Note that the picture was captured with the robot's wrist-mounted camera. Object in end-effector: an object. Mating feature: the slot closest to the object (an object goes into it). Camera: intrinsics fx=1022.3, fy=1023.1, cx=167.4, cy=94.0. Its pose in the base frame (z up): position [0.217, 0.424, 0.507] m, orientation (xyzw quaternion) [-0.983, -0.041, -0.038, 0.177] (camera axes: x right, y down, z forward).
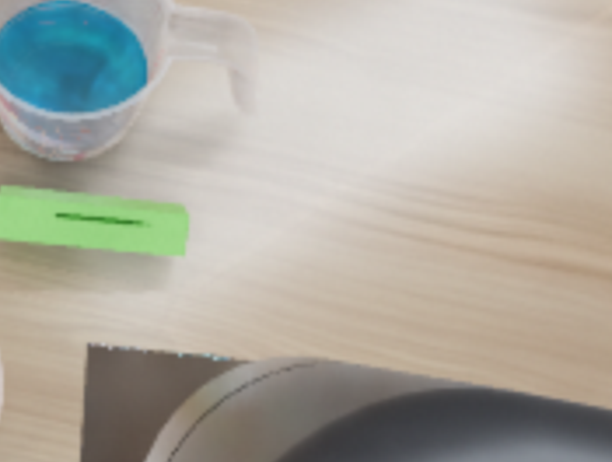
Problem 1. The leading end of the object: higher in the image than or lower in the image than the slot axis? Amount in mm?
higher, 4.0 mm

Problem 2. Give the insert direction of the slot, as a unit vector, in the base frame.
[-0.05, 0.40, -0.92]

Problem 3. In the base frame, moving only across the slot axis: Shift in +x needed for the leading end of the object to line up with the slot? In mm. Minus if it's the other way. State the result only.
-7.7

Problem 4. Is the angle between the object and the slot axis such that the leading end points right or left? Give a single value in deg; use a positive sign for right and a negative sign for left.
1

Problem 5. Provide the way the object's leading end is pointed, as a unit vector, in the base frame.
[-0.03, 0.39, -0.92]

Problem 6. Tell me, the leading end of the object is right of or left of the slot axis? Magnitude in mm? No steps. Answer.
right, 8.2 mm

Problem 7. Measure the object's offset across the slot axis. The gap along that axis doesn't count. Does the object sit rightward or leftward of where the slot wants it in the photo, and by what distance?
Rightward, 8.2 mm
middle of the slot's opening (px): (103, 219)
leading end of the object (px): (170, 352)
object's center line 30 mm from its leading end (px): (182, 391)
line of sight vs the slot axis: 11°
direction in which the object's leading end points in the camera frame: [-0.09, -0.05, 0.99]

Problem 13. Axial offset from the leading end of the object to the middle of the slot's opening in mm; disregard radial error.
Can't tell exactly when looking along the axis: probably 180 to 229 mm. A look from the side would help.
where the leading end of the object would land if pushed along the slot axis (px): (121, 210)
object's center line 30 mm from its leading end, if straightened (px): (184, 392)
